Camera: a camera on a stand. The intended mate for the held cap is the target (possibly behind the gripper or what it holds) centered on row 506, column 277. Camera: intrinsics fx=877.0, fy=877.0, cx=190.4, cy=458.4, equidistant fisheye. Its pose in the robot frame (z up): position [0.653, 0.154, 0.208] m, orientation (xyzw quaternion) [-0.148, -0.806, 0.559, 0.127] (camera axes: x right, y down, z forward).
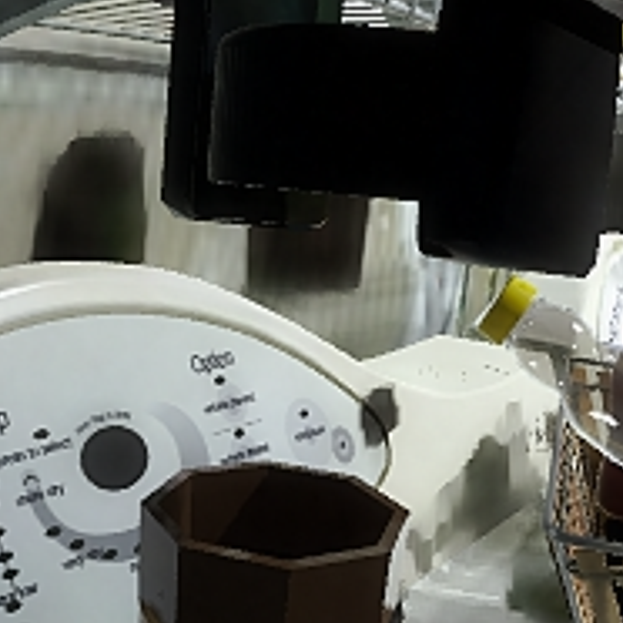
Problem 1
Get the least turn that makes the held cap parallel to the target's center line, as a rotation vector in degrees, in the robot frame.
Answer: [0, 1, 0]
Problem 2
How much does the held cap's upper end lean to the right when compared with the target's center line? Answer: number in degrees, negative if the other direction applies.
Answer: +1
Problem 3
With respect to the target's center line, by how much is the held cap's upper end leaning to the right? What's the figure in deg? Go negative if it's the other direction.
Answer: +1
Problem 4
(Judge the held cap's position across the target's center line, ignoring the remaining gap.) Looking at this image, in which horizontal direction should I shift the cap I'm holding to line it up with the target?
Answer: To the left.
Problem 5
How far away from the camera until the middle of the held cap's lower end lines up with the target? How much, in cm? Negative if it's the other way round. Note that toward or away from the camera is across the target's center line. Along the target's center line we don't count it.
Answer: -1.67
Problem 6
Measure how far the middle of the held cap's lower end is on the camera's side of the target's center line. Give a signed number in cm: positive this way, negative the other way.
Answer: -1.67
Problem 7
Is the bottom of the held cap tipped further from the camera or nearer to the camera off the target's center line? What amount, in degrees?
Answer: 0°
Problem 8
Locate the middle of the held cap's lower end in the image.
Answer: [357, 192]
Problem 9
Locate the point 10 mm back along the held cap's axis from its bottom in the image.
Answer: [364, 96]
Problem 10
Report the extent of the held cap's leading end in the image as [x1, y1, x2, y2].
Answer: [207, 180, 507, 210]
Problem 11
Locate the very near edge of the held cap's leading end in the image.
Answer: [362, 197]
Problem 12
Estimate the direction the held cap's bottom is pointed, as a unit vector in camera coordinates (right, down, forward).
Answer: [-0.05, 0.94, 0.34]
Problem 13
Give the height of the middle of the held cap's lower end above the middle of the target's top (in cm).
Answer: 2.86
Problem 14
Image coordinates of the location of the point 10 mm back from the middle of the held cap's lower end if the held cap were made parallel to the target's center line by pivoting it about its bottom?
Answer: [363, 96]
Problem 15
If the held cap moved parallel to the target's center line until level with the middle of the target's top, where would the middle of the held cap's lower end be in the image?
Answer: [335, 453]
